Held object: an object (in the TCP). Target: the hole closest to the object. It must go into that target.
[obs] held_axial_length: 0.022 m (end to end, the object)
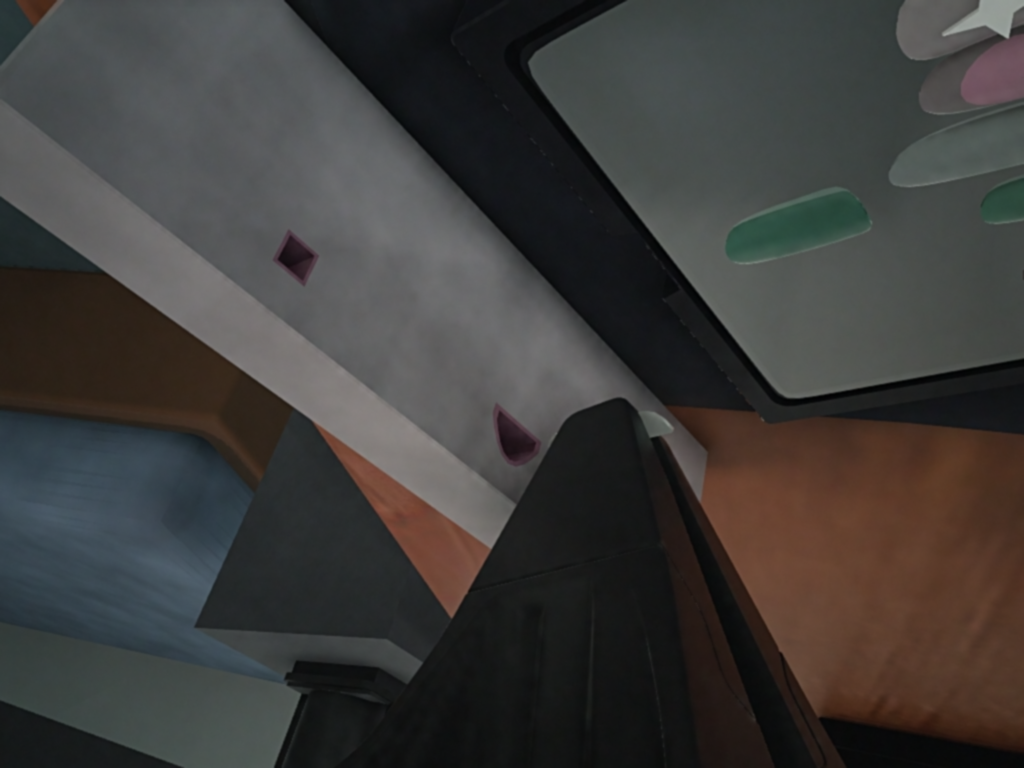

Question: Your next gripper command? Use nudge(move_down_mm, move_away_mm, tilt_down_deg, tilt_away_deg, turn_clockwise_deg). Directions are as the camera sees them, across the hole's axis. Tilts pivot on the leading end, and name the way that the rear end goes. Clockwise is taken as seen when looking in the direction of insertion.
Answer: nudge(-1.8, 0.0, 1, 0, 0)
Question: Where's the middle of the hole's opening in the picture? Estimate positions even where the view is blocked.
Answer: (513, 442)
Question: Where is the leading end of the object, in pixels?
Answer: (550, 447)
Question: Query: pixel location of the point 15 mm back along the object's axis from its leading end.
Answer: (629, 432)
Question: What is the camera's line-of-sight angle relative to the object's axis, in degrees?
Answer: 53 degrees
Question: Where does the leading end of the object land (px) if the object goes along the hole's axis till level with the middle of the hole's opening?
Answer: (515, 453)
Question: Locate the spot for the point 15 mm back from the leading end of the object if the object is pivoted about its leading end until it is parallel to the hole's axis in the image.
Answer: (629, 433)
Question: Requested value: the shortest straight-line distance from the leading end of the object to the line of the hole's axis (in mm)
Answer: 1.8 mm
